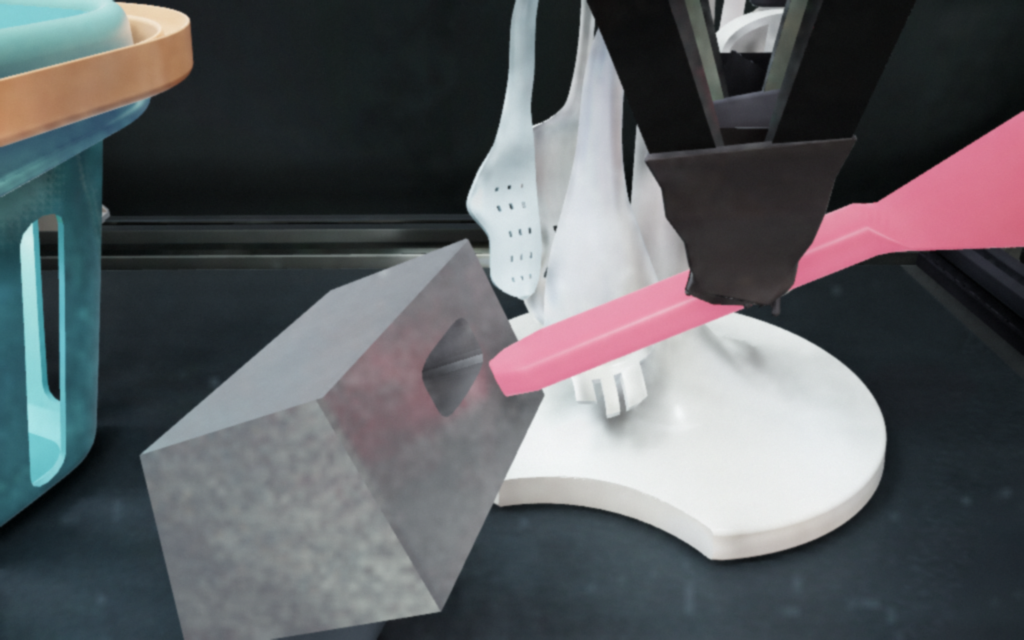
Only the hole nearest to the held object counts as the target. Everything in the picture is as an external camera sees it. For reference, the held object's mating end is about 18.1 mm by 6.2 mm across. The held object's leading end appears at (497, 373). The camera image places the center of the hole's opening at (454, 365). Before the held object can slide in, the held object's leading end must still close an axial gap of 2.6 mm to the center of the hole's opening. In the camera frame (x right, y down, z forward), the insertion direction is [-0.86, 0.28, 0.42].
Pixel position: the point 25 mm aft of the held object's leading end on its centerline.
(618, 329)
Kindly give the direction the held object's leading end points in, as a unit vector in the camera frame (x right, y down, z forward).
[-0.86, 0.34, 0.39]
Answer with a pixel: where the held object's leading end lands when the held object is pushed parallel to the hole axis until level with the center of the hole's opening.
(485, 377)
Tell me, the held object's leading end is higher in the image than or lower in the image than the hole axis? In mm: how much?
lower, 3.7 mm
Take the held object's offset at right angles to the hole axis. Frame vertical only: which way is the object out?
Toward the bottom
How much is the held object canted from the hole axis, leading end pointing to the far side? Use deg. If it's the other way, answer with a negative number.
-1
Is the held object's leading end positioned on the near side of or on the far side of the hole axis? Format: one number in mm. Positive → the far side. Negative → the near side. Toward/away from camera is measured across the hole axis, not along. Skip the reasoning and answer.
10.2
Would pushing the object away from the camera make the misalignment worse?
Yes
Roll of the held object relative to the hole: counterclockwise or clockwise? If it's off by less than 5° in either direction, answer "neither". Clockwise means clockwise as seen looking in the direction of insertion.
neither
